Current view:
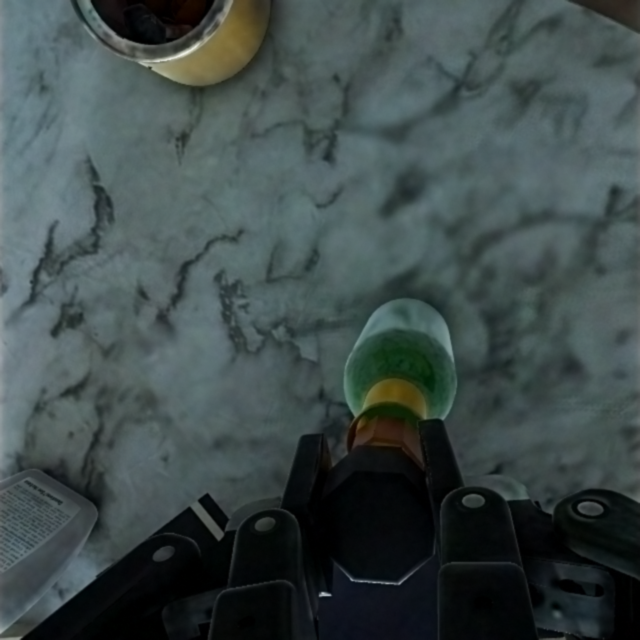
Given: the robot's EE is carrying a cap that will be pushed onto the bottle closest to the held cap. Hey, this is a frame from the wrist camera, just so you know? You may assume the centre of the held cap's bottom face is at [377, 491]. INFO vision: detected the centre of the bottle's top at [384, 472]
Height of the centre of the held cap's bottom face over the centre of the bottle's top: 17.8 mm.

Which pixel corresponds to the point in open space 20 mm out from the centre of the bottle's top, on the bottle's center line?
[378, 507]

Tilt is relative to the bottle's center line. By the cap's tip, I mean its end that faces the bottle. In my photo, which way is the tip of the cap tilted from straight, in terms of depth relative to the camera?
Away from the camera

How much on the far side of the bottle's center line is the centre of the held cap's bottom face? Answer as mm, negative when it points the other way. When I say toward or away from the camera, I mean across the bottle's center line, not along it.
-3.1

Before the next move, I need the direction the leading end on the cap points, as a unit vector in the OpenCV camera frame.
[0.10, -0.10, 0.99]

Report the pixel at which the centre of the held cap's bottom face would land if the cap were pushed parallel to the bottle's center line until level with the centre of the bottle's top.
[382, 461]

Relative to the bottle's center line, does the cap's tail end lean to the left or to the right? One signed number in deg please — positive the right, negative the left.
4

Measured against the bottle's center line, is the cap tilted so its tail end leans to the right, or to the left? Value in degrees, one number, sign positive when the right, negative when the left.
4

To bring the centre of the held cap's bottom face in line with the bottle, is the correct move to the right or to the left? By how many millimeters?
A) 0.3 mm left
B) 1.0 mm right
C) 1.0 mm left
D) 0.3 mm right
B
